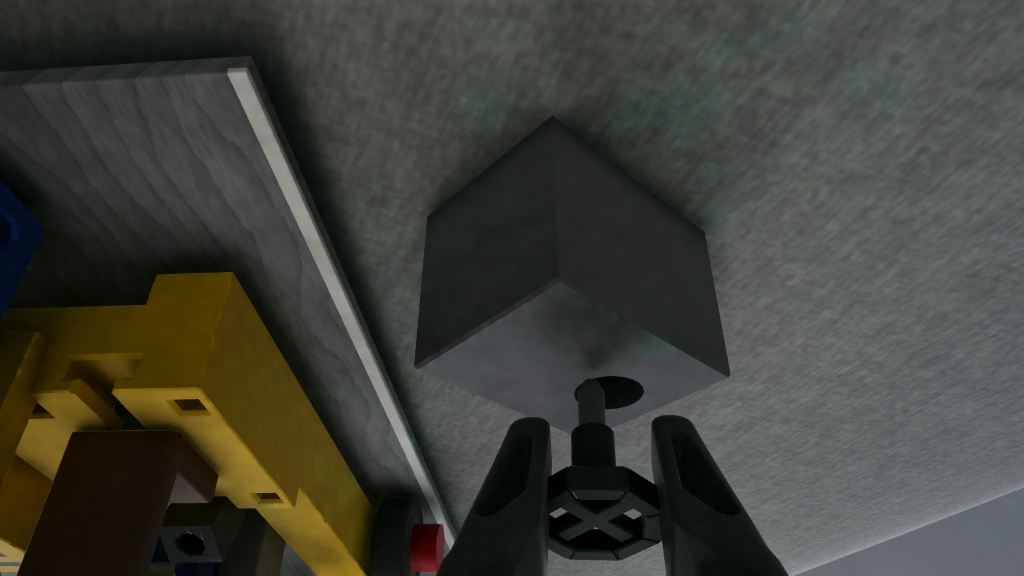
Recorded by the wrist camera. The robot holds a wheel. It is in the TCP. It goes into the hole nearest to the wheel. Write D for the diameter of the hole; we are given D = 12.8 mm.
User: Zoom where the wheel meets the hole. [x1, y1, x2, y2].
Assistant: [440, 266, 750, 576]
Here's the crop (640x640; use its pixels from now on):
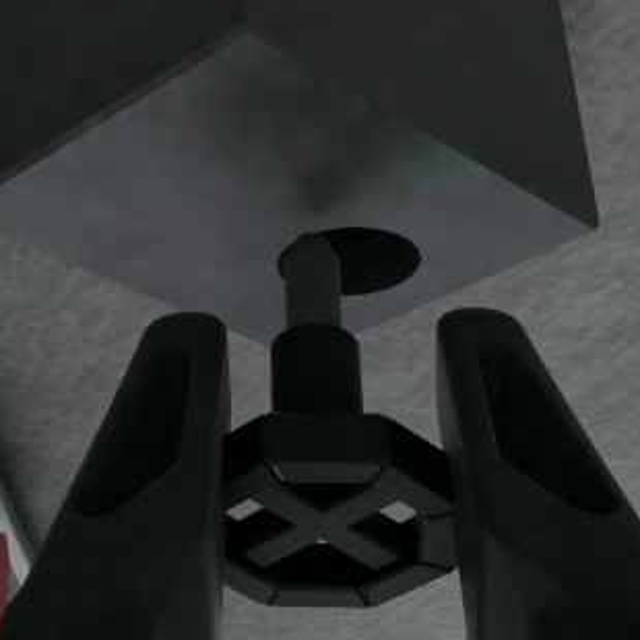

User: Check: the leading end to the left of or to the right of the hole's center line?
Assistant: left

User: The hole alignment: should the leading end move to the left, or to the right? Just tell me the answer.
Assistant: right

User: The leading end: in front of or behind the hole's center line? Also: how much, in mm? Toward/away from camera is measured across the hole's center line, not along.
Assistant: 9.3 mm in front

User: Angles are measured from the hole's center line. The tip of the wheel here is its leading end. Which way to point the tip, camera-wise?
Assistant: Toward the camera.

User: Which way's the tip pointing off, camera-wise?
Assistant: Away from the camera.

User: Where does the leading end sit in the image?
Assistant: (310, 240)

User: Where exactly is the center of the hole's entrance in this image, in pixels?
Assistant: (348, 262)

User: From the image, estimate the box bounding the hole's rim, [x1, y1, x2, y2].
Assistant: [276, 227, 421, 295]

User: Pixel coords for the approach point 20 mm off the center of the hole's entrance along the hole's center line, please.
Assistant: (365, 479)

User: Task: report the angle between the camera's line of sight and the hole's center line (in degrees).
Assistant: 62

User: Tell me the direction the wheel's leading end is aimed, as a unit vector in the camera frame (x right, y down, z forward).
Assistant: [0.04, -0.68, 0.73]

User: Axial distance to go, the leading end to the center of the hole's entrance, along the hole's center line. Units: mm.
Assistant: 2.7 mm

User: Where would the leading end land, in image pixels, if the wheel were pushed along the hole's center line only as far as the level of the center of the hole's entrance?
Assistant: (309, 212)
